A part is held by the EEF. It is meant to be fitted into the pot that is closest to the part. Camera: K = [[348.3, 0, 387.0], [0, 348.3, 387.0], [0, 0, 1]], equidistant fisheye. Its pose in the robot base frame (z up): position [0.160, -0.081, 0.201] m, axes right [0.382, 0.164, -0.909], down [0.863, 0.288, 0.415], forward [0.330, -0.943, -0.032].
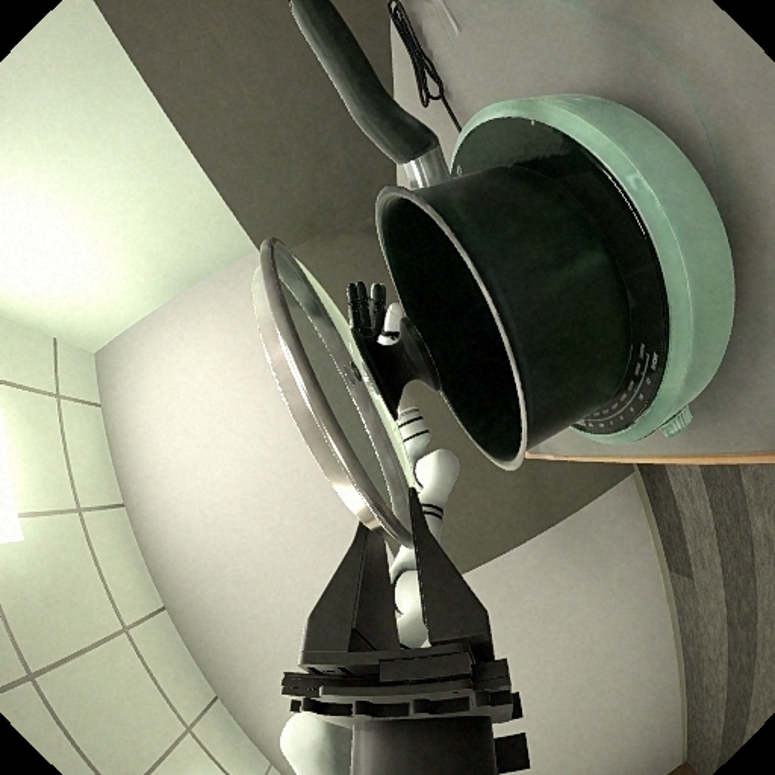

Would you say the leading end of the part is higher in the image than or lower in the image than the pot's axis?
lower
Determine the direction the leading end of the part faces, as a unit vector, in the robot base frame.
[-0.04, 0.04, -1.00]
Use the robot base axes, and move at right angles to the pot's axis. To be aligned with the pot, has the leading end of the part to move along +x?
no
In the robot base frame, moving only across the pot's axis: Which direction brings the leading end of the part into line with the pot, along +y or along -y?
-y
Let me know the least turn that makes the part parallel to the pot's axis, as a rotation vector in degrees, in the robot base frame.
[-3, -2, 0]
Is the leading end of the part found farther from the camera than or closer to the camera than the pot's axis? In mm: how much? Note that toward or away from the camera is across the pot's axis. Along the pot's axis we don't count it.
Can't tell exactly from this view: somewhere between 21.0 mm closer and 4.0 mm closer. A closer look or another angle would help.
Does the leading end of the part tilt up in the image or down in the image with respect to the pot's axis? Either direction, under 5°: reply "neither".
neither
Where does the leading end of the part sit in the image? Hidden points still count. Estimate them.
(426, 351)
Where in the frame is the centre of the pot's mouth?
(442, 334)
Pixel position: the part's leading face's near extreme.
(431, 350)
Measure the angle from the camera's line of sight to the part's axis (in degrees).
83°
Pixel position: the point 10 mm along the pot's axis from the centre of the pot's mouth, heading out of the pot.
(427, 340)
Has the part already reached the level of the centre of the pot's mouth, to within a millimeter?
no
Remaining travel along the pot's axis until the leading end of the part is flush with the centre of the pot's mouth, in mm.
15.3 mm
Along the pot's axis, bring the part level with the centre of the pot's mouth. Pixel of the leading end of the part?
(449, 341)
